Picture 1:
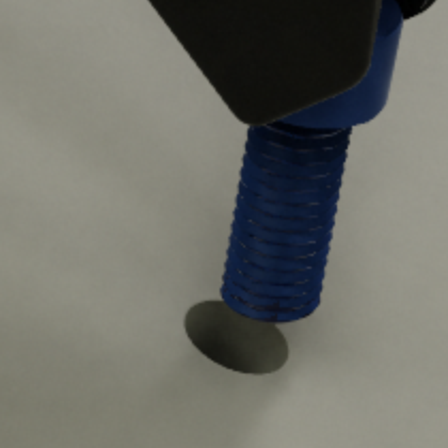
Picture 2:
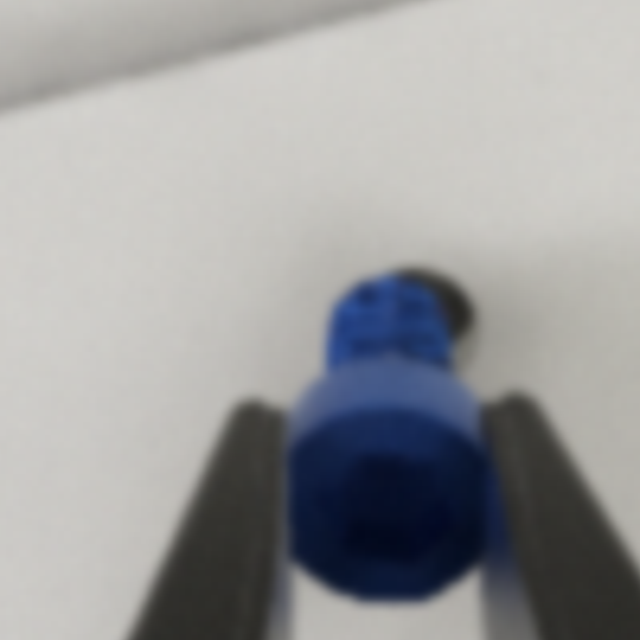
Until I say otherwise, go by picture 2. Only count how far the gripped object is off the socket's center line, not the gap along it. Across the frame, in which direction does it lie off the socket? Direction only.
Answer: left
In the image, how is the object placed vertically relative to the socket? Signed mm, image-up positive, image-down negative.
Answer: +0.8 mm
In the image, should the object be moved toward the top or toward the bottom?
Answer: Bottom
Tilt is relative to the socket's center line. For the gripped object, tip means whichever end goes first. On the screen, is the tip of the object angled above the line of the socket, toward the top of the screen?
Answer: Yes
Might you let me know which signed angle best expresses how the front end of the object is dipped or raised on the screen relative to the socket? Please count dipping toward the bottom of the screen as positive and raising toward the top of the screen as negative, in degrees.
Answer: -12°
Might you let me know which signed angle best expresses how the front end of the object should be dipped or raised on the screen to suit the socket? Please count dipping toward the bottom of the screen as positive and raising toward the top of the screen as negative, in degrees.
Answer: +12°
